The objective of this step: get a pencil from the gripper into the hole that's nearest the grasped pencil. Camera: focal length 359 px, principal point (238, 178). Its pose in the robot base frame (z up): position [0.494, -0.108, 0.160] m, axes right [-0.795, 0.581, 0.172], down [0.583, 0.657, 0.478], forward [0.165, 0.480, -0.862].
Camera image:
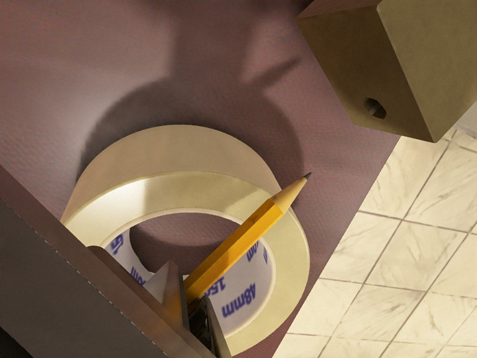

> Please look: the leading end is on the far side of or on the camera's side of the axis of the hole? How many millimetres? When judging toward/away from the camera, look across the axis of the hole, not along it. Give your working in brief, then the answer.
Leading end at (311, 172), hole at (374, 108)
Gap along the axis ≈ 34.8 mm
Pushed straight in, it lands at (378, 104)
Its miss has a component of 5.8 px towards the camera
Scale that way ≈ 1.42 px/mm
Offset = 5.8 / 1.42 = 4.1 mm
Answer: camera's side, 4.1 mm
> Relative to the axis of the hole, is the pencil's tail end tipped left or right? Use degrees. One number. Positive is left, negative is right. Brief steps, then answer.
Leading end at (311, 172)
50 mm back along its center line: (204, 276)
If it were straight, that would be at (207, 278)
The difference has a component of 3.3 px left
At about 3.06 px/mm, that's 3.3 / 3.06 = 1.1 mm
Its tail end leans asin(1.1 / 50) = 1° that way, so its leading end points right
Answer: 1
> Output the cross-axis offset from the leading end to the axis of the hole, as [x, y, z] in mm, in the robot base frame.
[1.0, 2.5, -3.1]
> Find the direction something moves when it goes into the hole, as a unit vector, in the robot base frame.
[-0.95, 0.00, -0.30]
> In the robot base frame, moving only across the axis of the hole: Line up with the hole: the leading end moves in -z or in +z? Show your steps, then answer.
Move right ≈ 0.1 mm, along [-0.18, 0.80, 0.57]
Move away from the camera ≈ 4.1 mm, along [0.24, 0.59, -0.77]
z: 0.1 × 0.57 + 4.1 × -0.77 = -3.1 mm
Answer: -z
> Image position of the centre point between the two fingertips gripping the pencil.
(169, 300)
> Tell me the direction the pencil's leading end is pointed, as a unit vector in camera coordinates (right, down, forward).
[0.72, -0.68, 0.11]
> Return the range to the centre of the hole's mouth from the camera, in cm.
14.3 cm
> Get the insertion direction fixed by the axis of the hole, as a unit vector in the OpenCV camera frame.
[0.71, -0.70, 0.10]
